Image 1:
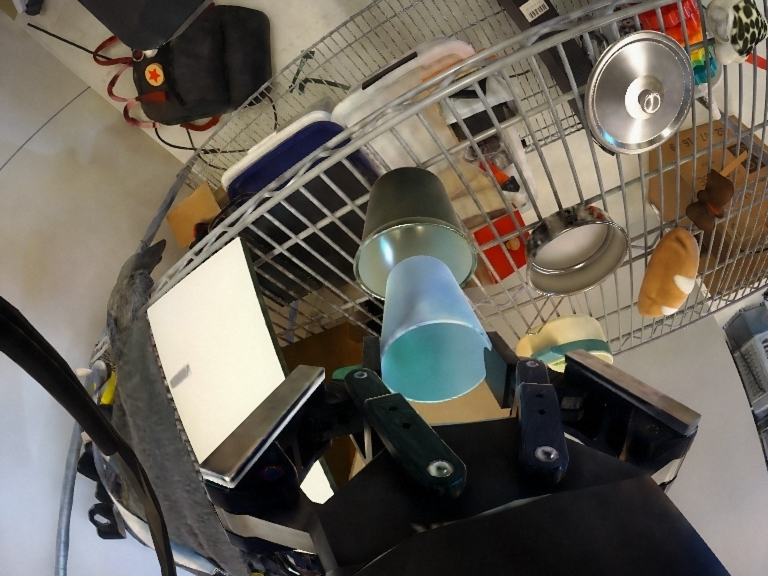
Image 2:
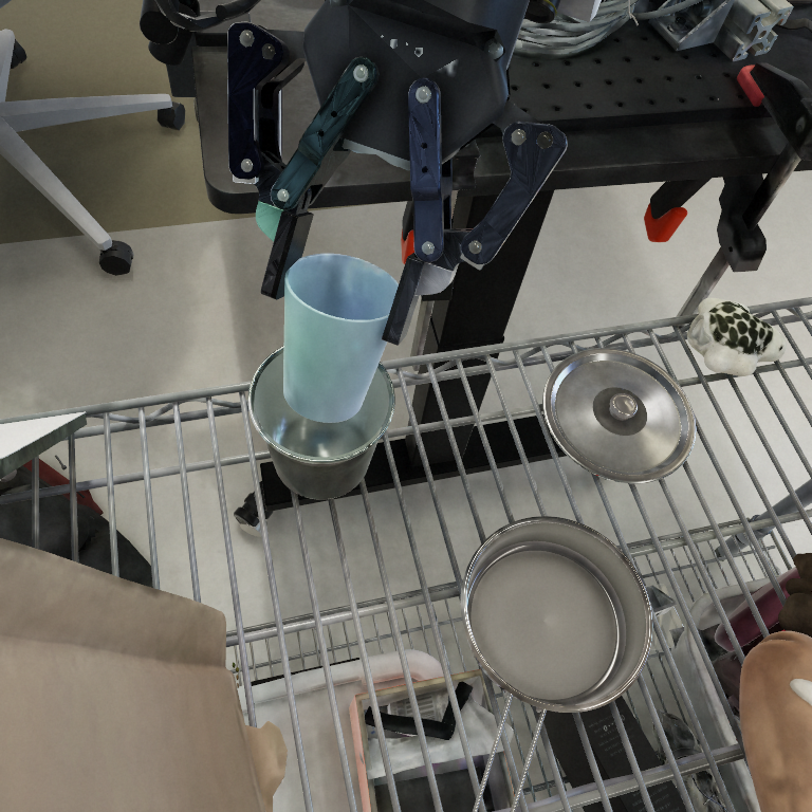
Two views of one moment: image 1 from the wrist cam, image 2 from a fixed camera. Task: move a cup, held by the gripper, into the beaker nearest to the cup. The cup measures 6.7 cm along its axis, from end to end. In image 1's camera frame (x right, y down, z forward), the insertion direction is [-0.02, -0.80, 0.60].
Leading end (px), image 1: (419, 283)
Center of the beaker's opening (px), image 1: (415, 269)
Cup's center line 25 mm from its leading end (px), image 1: (425, 308)
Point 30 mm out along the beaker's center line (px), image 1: (420, 311)
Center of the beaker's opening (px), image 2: (322, 396)
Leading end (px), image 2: (322, 396)
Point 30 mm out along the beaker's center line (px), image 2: (322, 363)
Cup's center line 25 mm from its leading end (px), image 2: (330, 357)
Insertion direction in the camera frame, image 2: [-0.10, 0.50, 0.86]
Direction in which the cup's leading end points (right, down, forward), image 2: [-0.23, 0.74, 0.64]
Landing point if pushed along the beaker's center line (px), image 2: (322, 404)
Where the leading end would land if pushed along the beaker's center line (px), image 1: (418, 273)
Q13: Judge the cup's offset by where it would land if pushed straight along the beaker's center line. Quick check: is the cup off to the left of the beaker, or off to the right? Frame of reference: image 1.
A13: It's off to the right.
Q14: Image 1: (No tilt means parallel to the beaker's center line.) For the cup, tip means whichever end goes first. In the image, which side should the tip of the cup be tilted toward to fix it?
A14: Right
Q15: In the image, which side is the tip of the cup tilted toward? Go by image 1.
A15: Left
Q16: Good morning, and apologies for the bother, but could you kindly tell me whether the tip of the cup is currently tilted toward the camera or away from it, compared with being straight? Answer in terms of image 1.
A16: Away
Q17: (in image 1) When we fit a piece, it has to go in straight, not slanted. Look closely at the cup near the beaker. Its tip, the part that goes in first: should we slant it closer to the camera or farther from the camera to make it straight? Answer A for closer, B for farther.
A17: A
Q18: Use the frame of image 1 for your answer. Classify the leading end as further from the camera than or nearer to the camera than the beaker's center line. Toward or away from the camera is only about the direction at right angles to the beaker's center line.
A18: Further
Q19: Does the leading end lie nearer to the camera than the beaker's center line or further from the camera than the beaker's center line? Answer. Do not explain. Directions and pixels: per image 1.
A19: Further
